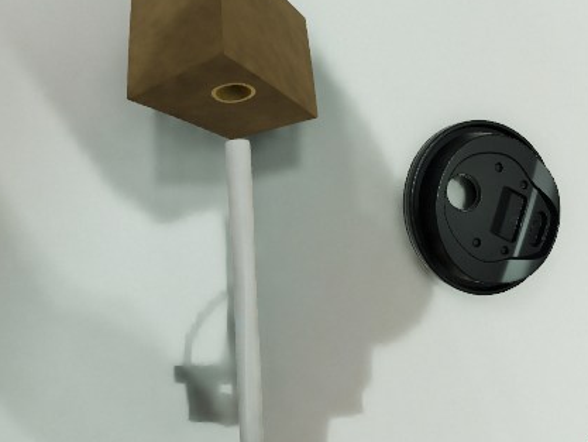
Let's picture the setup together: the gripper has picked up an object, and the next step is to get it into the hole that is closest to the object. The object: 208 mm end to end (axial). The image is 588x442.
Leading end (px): [237, 143]
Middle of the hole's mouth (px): [233, 93]
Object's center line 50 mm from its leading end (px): [245, 298]
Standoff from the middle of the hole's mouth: 16.7 mm
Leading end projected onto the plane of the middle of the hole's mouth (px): [234, 97]
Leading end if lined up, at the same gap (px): [235, 139]
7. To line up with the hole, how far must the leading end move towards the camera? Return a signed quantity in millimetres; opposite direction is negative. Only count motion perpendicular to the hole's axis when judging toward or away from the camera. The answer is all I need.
3.5
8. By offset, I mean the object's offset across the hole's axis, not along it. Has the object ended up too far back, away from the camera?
Yes
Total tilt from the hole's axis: 0 degrees
